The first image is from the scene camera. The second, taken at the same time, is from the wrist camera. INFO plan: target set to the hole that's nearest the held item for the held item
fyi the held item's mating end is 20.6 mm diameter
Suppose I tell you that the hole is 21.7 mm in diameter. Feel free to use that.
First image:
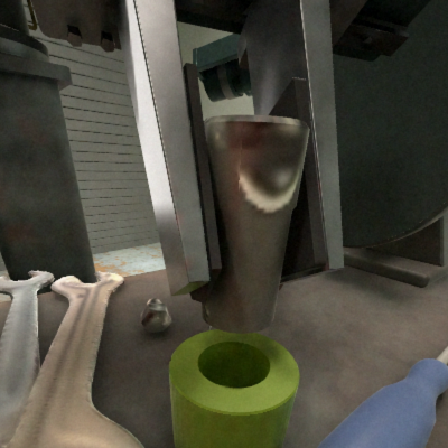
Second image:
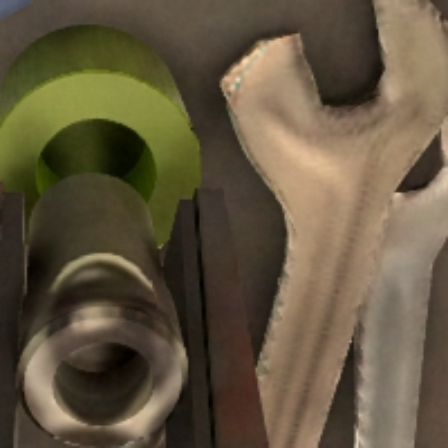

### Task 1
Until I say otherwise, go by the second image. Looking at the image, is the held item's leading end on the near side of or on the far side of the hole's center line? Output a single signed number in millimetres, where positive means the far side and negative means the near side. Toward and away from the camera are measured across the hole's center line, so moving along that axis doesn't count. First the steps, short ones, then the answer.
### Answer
The second image: leading end at (90, 229), hole at (96, 176)
The first image: leading end at (237, 313), hole at (233, 362)
Let g be the gap along the axis, d the offset away from the second image's camera, and s the offset to the right in the second image
s ≈ -1.9 mm
In the second image it looks 8.7 mm out along the axis: 0.39 g + 0.92 d + 0.01 s = 8.7
In the first image it looks 13.7 mm out along the axis: 0.78 g + 0.52 d - 0.35 s = 13.7
Solving: g = 14.5 mm, d = 3.3 mm
=> 3.3
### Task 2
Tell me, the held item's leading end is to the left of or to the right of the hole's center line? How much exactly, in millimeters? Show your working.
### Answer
Leading end at (90, 229), hole at (96, 176)
Gap along the axis ≈ 14.5 mm
Pushed straight in, it lands at (87, 193)
Its miss has a component of 10.7 px left
Scale that way ≈ 5.54 px/mm
Offset = 10.7 / 5.54 = 1.9 mm
=> Left, 1.9 mm
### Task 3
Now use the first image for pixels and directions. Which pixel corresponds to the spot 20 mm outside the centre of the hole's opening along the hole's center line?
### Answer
(239, 302)
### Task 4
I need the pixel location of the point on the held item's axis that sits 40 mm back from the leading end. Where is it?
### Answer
(252, 145)
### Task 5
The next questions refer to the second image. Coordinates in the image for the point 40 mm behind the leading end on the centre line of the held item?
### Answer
(104, 364)
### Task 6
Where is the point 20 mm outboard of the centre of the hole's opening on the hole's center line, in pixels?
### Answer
(102, 225)
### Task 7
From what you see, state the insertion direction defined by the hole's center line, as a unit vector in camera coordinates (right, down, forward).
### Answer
[-0.11, -0.49, 0.87]
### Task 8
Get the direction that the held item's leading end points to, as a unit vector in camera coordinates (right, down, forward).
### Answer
[-0.11, -0.48, 0.87]
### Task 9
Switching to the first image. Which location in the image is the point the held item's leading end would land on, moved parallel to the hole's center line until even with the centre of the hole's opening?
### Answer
(233, 354)
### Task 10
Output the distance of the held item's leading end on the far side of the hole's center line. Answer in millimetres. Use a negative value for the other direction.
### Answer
3.8
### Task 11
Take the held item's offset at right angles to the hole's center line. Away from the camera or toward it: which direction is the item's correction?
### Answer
Toward the camera.
